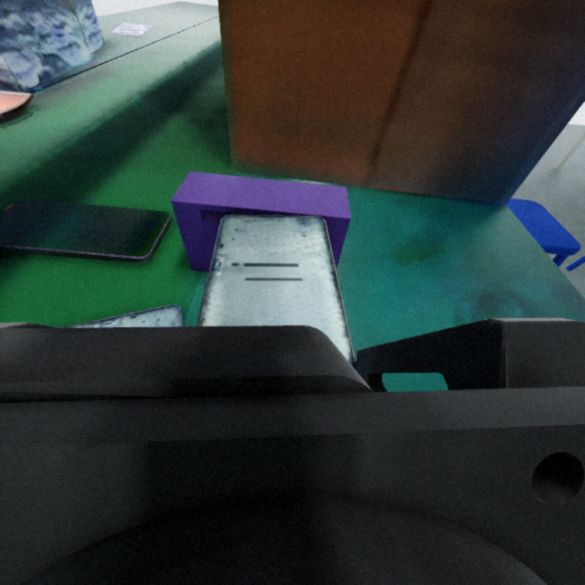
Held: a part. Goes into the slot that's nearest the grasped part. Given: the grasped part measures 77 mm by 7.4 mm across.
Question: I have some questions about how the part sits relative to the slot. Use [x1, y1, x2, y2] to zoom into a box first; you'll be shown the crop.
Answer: [120, 150, 430, 460]
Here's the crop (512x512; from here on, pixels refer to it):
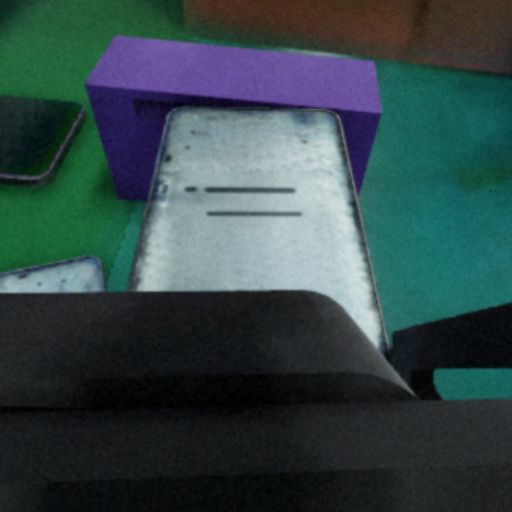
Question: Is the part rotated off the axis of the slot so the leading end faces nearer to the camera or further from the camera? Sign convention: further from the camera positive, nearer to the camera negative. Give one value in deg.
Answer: 2
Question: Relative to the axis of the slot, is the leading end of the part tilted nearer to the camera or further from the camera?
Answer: further
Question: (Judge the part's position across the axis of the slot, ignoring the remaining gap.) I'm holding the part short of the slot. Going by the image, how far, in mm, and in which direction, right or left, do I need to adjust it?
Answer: 17 mm, left
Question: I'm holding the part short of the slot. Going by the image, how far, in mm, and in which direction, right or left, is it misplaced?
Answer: 17 mm, right
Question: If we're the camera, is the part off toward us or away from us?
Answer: toward us
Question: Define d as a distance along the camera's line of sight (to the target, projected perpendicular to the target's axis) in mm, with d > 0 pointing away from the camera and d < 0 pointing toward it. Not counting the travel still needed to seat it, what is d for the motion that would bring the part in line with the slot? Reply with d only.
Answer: 11
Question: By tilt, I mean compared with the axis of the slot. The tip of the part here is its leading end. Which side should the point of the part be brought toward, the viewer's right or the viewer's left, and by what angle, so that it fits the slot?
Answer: The viewer's right, 5°
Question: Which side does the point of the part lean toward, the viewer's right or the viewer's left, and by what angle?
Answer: The viewer's left, 5°
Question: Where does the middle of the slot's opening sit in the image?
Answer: (217, 115)
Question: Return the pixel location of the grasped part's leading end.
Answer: (254, 114)
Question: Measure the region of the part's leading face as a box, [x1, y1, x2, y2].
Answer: [177, 105, 330, 122]
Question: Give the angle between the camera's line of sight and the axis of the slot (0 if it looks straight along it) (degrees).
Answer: 36°
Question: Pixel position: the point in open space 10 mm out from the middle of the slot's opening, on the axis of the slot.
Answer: (214, 128)
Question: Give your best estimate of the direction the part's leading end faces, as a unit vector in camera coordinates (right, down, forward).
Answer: [-0.04, -0.75, 0.66]
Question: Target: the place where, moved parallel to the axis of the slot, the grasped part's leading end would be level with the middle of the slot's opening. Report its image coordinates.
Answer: (256, 105)
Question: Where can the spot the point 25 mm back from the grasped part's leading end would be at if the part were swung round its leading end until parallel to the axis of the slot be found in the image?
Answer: (249, 148)
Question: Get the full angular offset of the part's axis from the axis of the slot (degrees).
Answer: 6°
